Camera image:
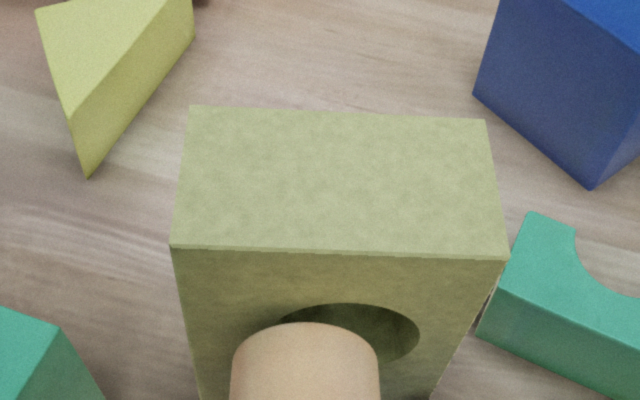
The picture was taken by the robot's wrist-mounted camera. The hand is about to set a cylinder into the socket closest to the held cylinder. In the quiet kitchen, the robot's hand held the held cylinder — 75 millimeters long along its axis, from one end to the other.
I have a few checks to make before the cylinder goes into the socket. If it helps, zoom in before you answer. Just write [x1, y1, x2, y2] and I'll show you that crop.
[170, 30, 540, 400]
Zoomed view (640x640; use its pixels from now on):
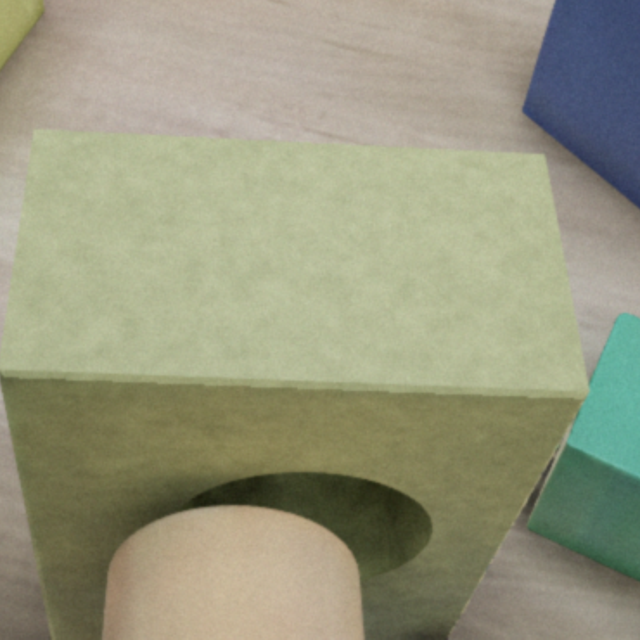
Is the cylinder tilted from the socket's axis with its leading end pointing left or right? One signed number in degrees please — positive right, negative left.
-0.1
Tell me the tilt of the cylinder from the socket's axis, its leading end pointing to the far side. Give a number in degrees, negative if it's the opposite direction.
+8.8
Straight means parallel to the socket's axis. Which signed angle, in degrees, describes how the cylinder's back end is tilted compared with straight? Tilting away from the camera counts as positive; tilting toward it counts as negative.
-8.8°
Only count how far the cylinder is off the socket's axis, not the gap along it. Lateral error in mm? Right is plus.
-10.3 mm
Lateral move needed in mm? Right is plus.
10.3 mm
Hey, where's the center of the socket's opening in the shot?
(299, 535)
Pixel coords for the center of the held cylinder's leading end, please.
(232, 577)
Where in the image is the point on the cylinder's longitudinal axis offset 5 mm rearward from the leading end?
(232, 606)
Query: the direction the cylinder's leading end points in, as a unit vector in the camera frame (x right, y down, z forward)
[0.00, -0.71, 0.70]
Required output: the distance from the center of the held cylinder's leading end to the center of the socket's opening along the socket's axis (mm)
7.0 mm
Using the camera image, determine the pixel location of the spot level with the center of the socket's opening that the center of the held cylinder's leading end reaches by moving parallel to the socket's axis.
(233, 534)
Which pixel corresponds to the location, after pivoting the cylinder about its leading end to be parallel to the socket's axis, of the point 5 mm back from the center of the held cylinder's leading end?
(232, 608)
